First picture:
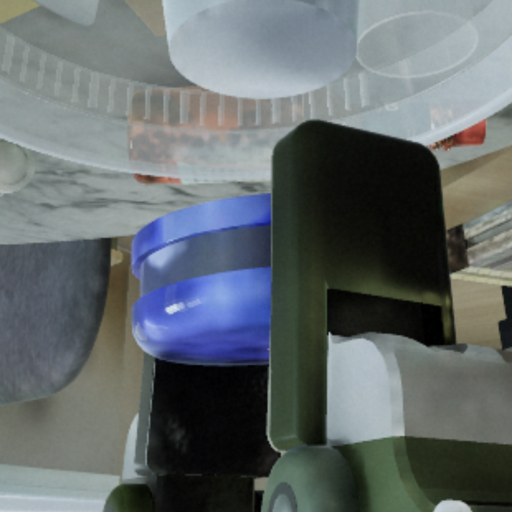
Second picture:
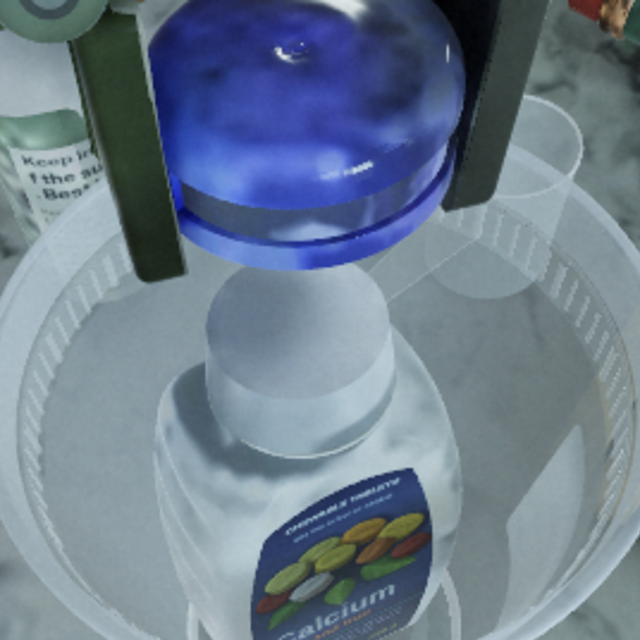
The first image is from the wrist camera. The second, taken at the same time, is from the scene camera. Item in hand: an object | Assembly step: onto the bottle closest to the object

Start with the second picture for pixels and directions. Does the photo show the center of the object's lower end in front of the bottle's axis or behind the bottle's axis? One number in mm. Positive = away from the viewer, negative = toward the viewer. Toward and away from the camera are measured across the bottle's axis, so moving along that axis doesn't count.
2

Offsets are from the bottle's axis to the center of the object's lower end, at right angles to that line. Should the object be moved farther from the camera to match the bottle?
No

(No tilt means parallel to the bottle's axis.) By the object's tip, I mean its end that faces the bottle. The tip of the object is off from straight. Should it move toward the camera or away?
away

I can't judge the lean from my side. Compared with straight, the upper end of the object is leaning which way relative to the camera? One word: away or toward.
away

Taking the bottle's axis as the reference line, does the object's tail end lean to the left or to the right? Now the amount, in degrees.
0°
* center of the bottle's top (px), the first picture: (263, 53)
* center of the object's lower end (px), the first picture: (270, 237)
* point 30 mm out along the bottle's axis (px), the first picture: (267, 231)
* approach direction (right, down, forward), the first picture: [-0.03, -0.87, 0.50]
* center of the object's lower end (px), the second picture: (301, 161)
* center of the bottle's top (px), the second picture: (296, 321)
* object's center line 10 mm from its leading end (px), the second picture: (299, 90)
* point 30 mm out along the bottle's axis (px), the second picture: (288, 174)
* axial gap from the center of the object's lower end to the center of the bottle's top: 30 mm
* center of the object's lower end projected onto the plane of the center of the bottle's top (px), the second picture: (306, 310)
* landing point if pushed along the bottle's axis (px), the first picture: (266, 62)
